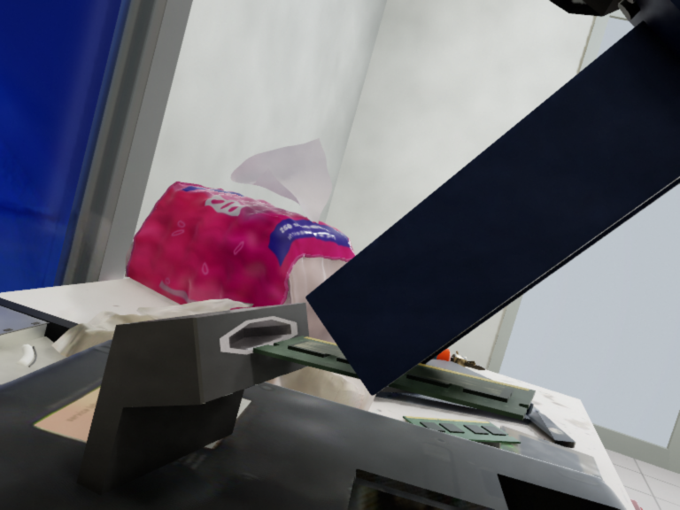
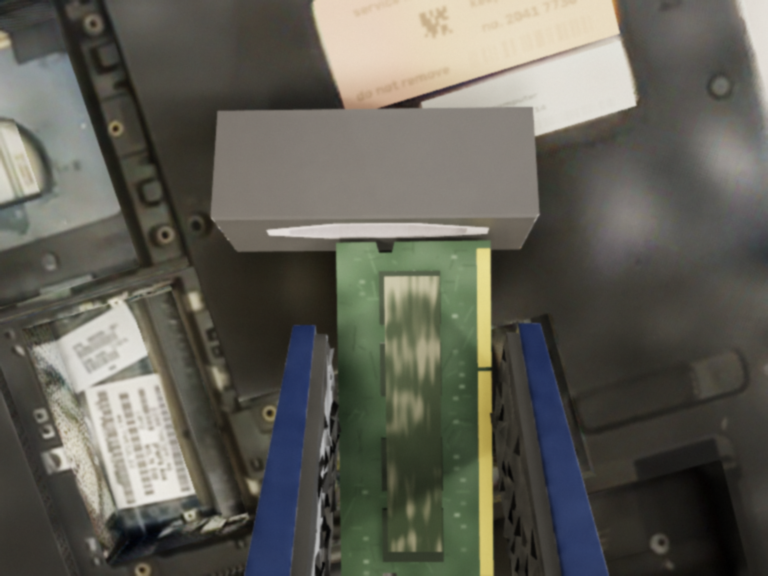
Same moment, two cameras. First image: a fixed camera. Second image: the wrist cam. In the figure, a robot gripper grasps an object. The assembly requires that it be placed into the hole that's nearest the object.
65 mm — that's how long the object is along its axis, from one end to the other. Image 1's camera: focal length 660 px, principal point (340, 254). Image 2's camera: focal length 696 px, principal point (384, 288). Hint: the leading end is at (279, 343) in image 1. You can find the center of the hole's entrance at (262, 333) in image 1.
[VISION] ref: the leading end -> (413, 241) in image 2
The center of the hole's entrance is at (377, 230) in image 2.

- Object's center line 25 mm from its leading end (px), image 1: (367, 364)
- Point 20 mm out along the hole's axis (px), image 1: (334, 328)
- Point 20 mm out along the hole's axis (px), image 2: (377, 337)
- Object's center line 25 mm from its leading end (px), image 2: (414, 373)
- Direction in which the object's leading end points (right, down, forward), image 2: [-0.01, -1.00, -0.03]
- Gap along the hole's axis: 1 mm
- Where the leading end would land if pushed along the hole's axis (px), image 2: (412, 236)
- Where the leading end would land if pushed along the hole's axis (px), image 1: (275, 343)
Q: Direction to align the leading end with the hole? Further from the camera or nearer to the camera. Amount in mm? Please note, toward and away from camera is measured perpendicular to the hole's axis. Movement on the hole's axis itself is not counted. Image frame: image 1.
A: Nearer, 7 mm
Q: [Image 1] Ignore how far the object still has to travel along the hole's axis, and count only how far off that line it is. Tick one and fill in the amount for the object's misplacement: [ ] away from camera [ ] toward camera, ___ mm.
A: Away from camera, 7 mm
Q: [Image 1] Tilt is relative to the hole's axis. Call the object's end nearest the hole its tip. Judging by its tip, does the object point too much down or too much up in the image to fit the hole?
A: up
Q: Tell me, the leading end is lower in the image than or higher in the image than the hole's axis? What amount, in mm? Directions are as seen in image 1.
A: Lower, 3 mm
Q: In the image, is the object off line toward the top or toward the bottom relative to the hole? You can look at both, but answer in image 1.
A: Toward the bottom
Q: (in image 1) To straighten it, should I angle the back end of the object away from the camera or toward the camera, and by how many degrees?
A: Toward the camera, 2 degrees
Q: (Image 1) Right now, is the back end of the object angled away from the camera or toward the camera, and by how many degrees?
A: Away from the camera, 2 degrees
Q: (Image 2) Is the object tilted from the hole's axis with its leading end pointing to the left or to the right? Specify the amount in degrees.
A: Left, 1°
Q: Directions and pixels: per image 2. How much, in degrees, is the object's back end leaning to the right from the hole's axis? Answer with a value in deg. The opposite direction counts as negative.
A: 1
